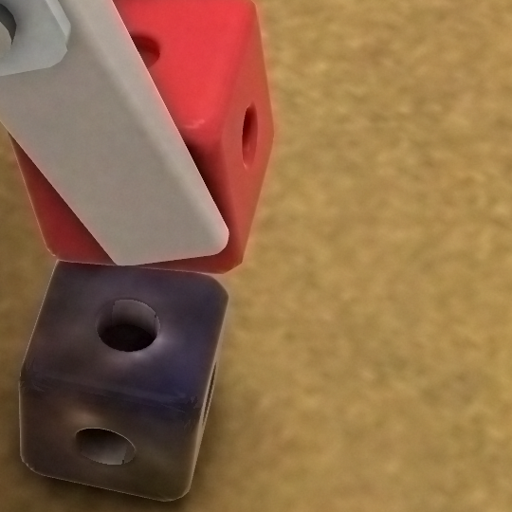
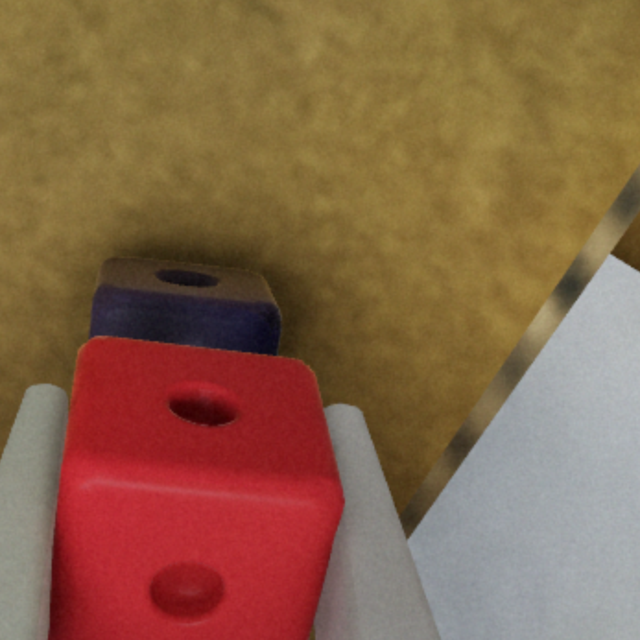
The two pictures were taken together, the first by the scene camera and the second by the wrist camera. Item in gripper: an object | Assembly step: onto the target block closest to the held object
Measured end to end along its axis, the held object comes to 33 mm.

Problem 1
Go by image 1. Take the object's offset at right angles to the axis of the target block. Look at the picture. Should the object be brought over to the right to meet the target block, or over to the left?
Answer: left

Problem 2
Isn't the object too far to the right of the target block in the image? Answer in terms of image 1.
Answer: Yes

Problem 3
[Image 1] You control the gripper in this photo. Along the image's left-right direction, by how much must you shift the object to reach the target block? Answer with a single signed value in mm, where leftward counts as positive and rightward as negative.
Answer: +5.0 mm

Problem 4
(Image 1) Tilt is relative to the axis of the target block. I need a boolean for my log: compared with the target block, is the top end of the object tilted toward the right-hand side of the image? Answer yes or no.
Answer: no

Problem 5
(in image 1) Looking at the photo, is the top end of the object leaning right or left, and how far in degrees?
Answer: Left, 12°
